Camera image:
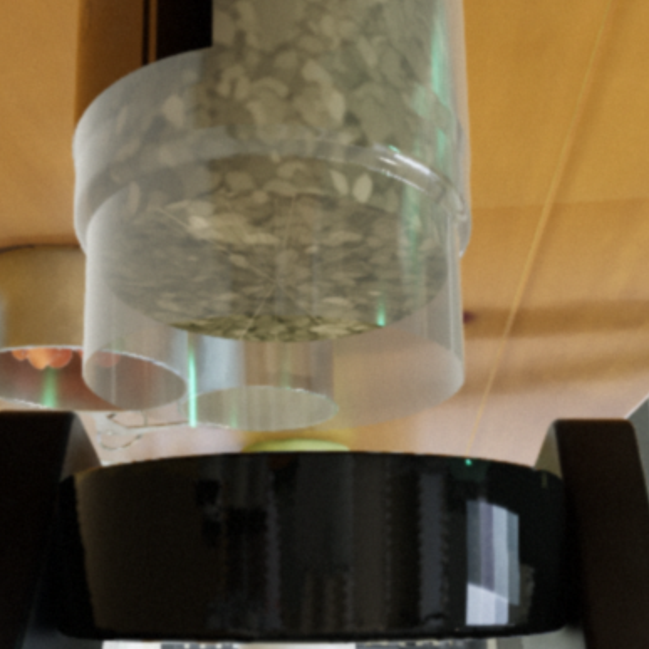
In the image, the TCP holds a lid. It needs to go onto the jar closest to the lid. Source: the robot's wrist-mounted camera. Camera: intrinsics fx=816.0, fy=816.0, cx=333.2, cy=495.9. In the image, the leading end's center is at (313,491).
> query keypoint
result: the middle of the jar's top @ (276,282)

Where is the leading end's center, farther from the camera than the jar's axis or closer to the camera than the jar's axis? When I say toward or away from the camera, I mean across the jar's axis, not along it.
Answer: Closer
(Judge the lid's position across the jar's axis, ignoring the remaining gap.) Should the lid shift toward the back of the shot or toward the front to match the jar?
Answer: Toward the back
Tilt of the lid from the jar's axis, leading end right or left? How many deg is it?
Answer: 0°
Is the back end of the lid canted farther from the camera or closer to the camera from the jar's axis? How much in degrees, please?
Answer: Farther, 3°
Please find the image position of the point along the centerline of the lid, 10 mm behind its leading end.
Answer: (313,599)
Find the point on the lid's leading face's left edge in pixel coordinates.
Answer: (67,492)
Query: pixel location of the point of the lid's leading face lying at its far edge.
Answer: (309,514)
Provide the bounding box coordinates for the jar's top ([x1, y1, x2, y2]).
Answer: [100, 192, 446, 341]
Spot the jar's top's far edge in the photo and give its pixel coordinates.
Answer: (279,342)
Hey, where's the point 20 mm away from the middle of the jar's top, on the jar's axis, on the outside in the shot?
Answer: (277,463)
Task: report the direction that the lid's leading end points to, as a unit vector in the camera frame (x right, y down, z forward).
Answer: [-0.01, -0.99, 0.12]
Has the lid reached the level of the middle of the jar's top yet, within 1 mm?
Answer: No
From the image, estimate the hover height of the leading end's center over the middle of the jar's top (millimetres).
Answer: 24.4 mm
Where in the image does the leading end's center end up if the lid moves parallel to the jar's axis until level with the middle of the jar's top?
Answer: (309,246)
